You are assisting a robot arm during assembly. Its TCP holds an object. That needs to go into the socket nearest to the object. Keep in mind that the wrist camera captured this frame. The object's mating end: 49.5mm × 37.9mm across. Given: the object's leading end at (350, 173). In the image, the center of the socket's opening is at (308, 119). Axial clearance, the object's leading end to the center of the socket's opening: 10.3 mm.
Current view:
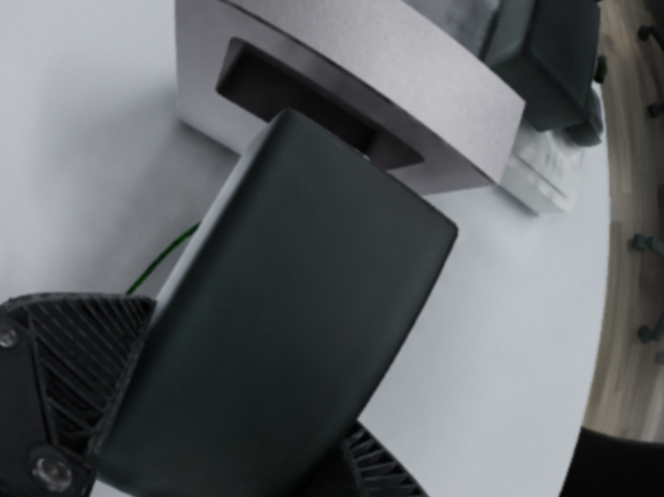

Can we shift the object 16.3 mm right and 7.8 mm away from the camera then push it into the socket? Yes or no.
No. That move goes the wrong way. Move the object 16.3 mm left and 7.8 mm away from the camera. Then guide it straight in.

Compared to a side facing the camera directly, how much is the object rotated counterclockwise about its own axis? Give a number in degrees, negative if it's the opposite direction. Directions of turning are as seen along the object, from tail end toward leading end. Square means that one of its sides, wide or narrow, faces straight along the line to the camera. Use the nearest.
-17

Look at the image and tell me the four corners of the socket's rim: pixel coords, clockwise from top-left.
(229, 31), (428, 160), (358, 180), (214, 92)

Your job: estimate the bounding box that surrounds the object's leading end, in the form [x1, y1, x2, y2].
[255, 99, 463, 222]

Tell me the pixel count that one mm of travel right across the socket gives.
3.7

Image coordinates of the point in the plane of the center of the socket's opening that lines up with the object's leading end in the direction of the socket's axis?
(368, 139)

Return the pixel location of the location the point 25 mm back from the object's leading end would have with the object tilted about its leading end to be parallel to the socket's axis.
(302, 262)
